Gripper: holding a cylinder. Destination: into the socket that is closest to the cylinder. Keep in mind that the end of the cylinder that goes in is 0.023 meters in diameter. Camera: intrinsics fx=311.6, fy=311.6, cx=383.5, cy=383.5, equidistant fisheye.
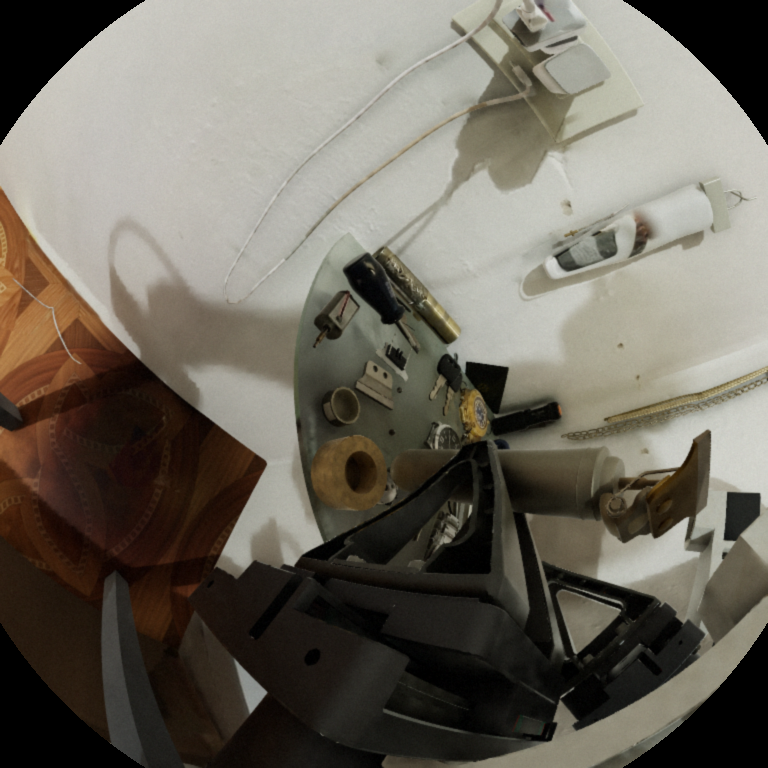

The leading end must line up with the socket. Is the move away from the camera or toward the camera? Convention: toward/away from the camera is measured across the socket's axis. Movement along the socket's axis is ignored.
Toward
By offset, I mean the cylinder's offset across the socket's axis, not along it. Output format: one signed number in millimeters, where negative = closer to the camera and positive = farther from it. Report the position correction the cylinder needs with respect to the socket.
-15
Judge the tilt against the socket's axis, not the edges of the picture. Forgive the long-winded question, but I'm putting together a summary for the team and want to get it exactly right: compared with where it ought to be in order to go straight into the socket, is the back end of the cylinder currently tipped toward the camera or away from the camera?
Toward
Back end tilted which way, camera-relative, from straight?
Toward the camera.
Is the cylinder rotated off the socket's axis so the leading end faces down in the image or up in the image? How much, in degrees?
Up, 8°
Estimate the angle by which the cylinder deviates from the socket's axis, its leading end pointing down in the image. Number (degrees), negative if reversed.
-8
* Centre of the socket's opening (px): [361, 472]
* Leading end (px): [404, 469]
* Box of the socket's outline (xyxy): [344, 451, 377, 494]
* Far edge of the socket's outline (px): [376, 471]
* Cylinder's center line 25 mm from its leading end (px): [435, 473]
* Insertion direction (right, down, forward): [-0.73, 0.26, 0.63]
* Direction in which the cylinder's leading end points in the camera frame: [-0.53, 0.15, 0.83]
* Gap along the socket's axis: 18 mm
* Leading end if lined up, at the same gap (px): [385, 470]
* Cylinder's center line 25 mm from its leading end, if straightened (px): [443, 464]
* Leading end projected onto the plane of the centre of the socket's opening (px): [380, 472]
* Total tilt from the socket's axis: 18°
